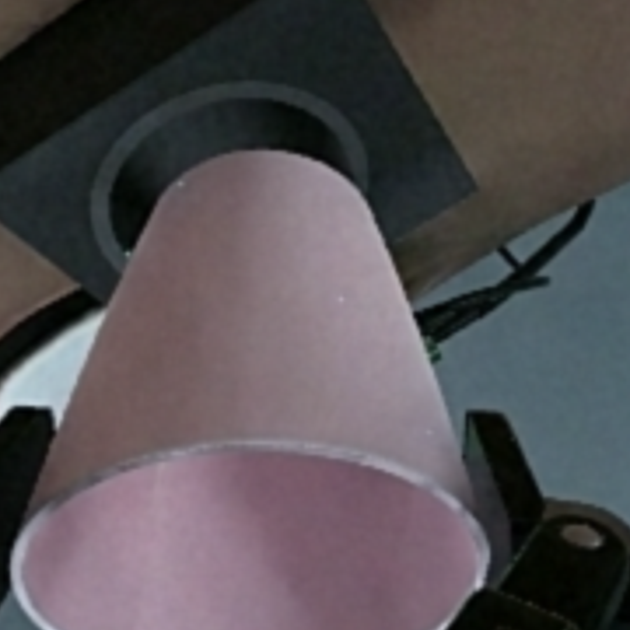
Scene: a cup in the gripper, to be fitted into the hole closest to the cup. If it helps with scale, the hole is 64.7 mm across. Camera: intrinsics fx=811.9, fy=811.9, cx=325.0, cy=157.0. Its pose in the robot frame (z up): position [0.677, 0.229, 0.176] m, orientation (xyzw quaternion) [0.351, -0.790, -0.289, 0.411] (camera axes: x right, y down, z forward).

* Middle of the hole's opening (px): (235, 202)
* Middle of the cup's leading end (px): (263, 235)
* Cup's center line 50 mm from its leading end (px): (259, 406)
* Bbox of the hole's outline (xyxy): [109, 98, 352, 291]
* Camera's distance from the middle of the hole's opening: 21.5 cm
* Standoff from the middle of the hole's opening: 18.2 mm
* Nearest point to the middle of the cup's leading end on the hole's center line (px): (248, 249)
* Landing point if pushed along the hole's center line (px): (248, 189)

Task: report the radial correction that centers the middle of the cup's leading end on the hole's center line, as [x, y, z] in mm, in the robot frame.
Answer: [-0.7, 5.2, 0.3]

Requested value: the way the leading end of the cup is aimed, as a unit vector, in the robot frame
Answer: [-0.48, -0.17, -0.86]

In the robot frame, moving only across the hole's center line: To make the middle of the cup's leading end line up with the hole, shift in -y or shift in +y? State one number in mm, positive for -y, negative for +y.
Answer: -5.2

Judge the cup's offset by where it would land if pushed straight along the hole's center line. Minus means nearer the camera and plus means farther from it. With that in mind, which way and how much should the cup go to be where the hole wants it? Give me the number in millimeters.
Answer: +3.0 mm

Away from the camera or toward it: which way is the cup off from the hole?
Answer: toward

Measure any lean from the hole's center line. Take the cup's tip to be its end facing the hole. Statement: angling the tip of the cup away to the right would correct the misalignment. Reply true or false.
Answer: false

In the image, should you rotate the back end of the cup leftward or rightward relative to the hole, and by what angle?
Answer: Rightward, 13°

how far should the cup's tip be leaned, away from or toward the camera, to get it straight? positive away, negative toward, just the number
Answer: -3°
